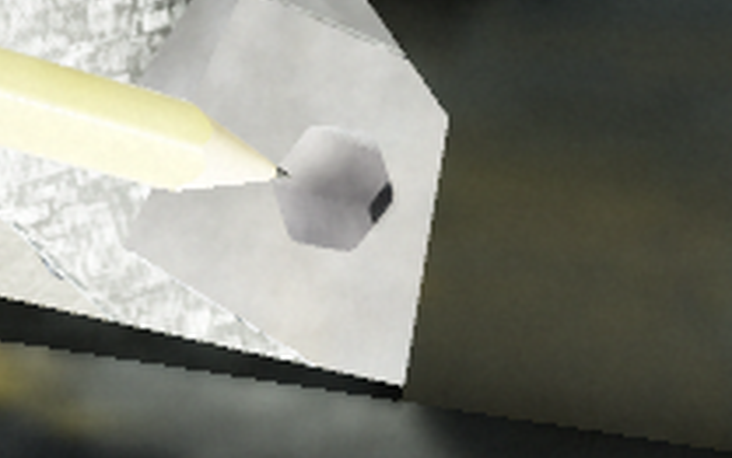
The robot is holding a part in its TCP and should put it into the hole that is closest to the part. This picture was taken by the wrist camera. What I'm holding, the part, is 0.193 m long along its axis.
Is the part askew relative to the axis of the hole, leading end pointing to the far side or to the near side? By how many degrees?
near side, 6.8 degrees
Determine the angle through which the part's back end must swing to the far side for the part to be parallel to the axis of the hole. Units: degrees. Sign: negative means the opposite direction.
-6.8
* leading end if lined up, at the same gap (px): (321, 184)
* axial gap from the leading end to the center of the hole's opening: 2 mm
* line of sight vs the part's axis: 39.5 degrees
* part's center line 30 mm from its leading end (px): (49, 110)
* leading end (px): (290, 177)
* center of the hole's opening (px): (331, 187)
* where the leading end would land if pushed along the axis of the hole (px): (300, 180)
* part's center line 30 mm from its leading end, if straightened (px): (83, 112)
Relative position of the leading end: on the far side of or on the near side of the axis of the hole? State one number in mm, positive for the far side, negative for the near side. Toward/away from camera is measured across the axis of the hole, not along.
3
